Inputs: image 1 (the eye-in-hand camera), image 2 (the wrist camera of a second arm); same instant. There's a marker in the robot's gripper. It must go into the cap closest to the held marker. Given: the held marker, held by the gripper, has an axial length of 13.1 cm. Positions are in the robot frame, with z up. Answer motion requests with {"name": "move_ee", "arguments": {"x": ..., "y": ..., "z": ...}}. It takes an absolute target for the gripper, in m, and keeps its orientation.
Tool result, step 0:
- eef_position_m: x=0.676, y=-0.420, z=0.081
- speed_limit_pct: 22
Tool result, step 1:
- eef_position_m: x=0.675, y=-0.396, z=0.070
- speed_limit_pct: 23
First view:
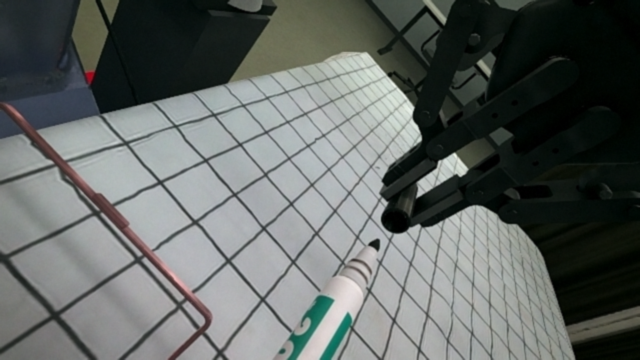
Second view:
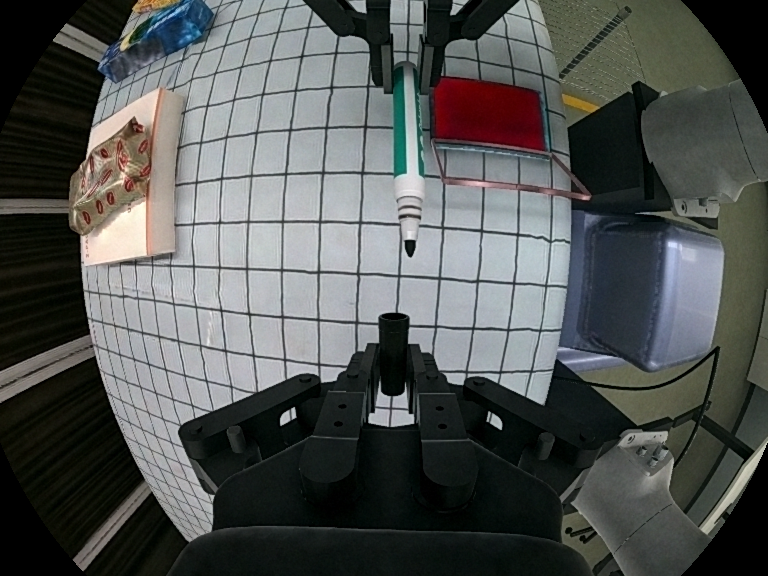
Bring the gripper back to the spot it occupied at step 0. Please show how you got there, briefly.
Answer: Now at x=0.675, y=-0.396, z=0.070
Move by x=0.001, y=-0.024, z=0.011
x: 0.675 + 0.001 = 0.676
y: -0.396 - 0.024 = -0.420
z: 0.070 + 0.011 = 0.081
=> {"name": "move_ee", "arguments": {"x": 0.676, "y": -0.420, "z": 0.081}}
